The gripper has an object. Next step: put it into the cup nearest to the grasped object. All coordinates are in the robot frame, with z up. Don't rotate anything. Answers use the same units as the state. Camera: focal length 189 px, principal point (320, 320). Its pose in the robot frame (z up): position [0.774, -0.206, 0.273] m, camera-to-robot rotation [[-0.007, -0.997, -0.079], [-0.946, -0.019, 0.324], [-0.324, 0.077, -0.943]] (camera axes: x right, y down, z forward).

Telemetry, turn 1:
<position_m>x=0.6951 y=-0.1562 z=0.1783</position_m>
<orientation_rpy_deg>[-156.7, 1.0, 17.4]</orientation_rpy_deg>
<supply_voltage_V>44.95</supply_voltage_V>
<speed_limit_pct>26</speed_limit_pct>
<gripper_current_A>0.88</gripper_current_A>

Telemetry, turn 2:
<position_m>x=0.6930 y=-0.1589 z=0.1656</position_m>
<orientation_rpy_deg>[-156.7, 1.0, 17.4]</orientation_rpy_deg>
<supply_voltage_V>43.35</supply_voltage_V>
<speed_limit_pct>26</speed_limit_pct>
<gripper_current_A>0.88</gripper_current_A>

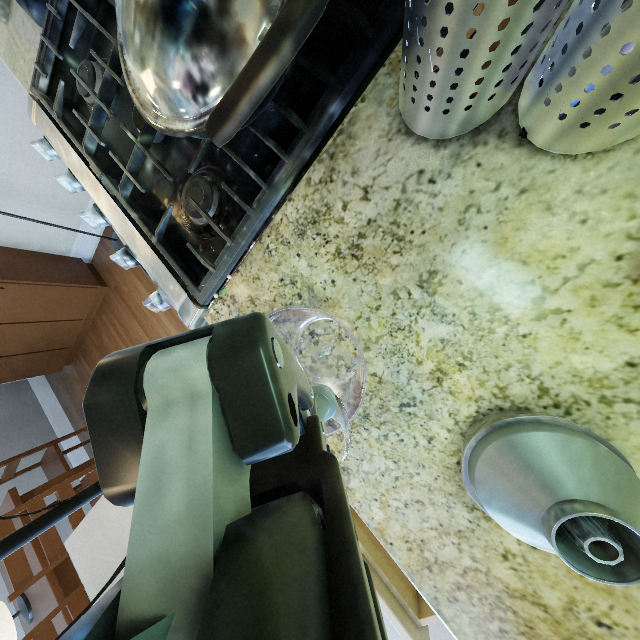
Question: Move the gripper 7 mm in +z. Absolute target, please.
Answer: x=0.6930 y=-0.1589 z=0.1726

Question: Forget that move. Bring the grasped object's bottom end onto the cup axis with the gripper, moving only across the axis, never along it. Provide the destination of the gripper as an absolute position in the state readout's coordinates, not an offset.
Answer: x=0.7071 y=-0.1276 z=0.1656

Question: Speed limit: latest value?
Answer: 26%

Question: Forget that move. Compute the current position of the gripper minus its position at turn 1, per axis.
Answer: x=-0.0021 y=-0.0027 z=-0.0127
